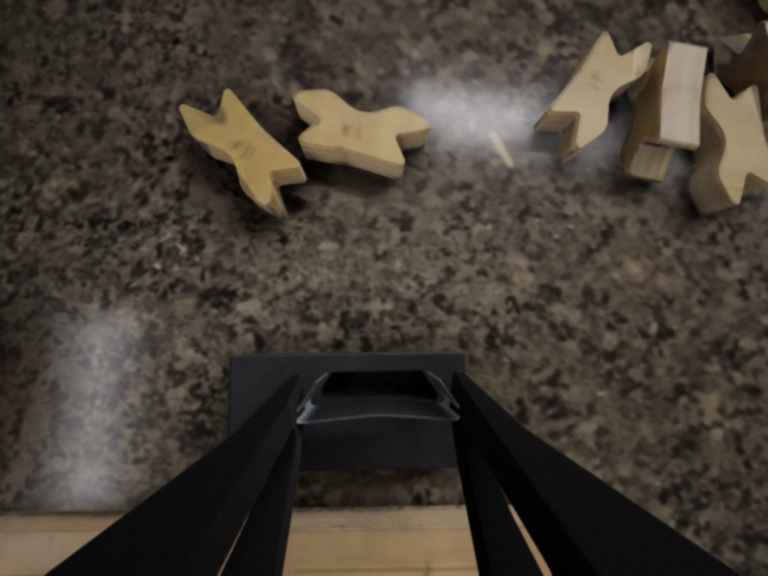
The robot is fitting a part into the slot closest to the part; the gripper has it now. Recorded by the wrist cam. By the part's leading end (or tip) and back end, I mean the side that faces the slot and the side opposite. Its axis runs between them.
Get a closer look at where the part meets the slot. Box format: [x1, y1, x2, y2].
[290, 280, 510, 500]
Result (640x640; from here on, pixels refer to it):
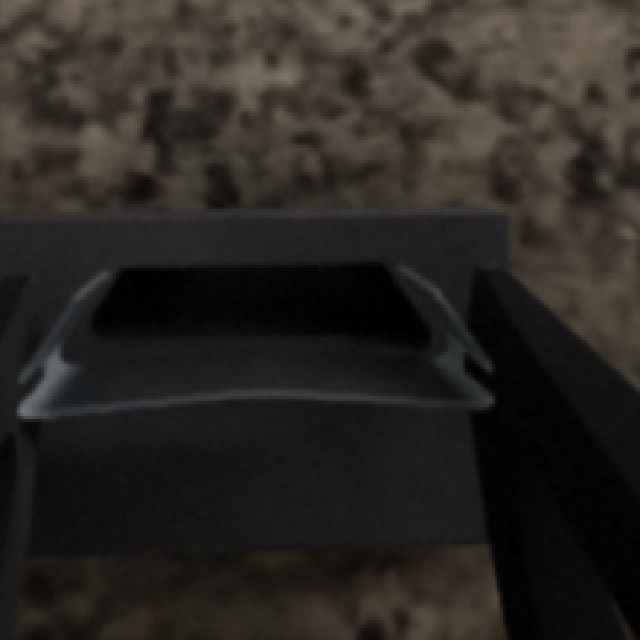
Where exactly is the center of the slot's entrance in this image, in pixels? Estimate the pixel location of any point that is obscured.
(254, 310)
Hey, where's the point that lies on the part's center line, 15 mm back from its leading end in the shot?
(256, 339)
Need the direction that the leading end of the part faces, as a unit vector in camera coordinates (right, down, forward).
[-0.03, 0.12, 0.99]
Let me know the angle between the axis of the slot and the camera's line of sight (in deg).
9.4°
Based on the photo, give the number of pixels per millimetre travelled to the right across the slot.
7.5
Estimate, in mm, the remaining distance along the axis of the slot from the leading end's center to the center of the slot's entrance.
Hard to tell when looking along the axis: about 17 to 33 mm. A side view would settle it.
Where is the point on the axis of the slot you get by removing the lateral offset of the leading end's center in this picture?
(255, 339)
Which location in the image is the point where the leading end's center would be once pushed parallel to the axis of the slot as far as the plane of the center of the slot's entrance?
(253, 291)
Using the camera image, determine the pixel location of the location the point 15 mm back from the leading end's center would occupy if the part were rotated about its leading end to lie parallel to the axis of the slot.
(256, 342)
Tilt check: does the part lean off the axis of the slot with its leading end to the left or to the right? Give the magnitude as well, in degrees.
right, 0.1°
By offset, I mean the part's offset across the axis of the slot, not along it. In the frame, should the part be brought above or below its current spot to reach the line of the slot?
Below
